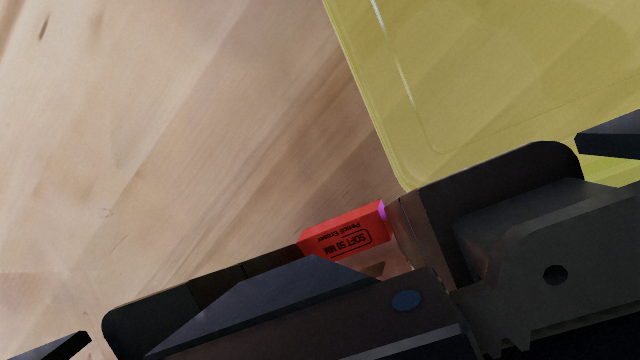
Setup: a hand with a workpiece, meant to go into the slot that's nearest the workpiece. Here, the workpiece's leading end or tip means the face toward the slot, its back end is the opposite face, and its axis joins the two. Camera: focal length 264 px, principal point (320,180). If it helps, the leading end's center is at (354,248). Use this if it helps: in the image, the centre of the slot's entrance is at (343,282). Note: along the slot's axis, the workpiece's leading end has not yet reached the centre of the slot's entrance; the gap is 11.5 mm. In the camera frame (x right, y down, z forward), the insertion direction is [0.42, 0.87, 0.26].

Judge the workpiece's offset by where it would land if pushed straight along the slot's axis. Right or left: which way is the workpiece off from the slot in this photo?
It's off to the right.
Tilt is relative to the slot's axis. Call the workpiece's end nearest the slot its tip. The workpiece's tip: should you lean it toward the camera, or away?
toward
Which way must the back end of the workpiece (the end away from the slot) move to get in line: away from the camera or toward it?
Away from the camera
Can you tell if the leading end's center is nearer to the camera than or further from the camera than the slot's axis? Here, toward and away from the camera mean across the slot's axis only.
Further
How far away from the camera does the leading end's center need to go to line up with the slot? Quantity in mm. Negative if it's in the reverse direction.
-3.3
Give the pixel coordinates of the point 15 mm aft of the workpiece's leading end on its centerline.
(342,228)
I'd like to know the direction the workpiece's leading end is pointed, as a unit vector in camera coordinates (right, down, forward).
[0.43, 0.77, 0.47]
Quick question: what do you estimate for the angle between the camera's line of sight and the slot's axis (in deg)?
54°
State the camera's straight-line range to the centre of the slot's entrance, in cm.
14.0 cm
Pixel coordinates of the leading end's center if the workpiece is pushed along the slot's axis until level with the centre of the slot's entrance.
(362,267)
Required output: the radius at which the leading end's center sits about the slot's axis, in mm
12.7 mm
